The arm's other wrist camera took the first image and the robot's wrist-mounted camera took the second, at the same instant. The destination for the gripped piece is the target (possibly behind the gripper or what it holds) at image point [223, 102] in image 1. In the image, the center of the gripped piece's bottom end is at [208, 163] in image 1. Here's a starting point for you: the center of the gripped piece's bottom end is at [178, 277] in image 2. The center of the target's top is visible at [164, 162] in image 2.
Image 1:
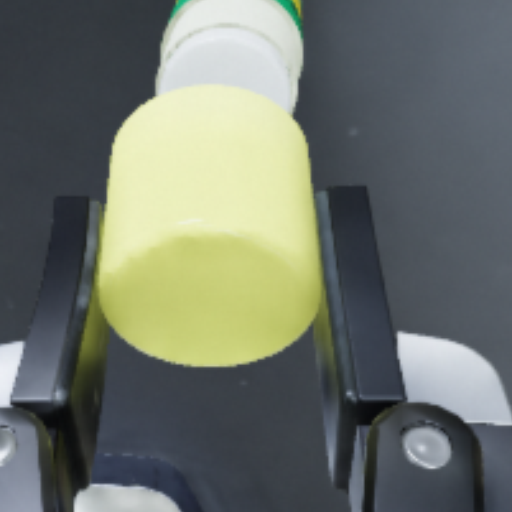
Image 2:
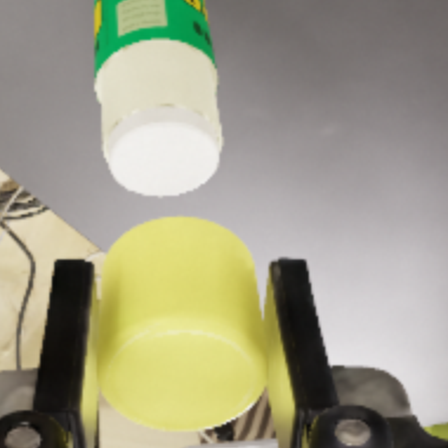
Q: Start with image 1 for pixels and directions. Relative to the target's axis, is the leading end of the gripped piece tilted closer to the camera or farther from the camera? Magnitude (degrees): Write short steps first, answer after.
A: Leading end at [208, 163]
20 mm back along its center line: [208, 256]
If it were straight, that would be at [198, 225]
The difference has a component of 32.0 px farther from the camera
At about 6.09 px/mm, that's 32.0 / 6.09 = 5.3 mm
Its back end leans asin(5.3 / 20) = 15° that way, so its leading end points closer to the camera
=> Closer, 15 deg
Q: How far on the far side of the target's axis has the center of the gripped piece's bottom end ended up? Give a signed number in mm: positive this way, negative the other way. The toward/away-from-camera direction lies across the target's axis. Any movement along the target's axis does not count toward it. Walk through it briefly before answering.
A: Image 1: leading end at [208, 163], target at [223, 102]
Image 2: leading end at [178, 277], target at [164, 162]
Let g be the gap along the axis, d the offset away from image 1's camera, and s the offset to the right in image 1
s ≈ -0.7 mm
In image 1 it looks 9.8 mm out along the axis: 0.37 g + 0.93 d + 0.01 s = 9.8
In image 2 it looks 23.5 mm out along the axis: 0.75 g - 0.64 d - 0.16 s = 23.5
Solving: g = 30.0 mm, d = -1.4 mm
=> -1.4
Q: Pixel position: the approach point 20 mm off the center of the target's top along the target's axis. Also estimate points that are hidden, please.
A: [216, 146]
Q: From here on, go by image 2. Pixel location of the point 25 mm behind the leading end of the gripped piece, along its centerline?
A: [182, 364]
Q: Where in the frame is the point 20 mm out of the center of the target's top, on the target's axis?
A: [172, 234]
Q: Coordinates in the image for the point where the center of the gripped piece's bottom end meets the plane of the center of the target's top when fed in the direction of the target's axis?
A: [166, 167]
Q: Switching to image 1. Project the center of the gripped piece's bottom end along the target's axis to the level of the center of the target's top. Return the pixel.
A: [220, 94]
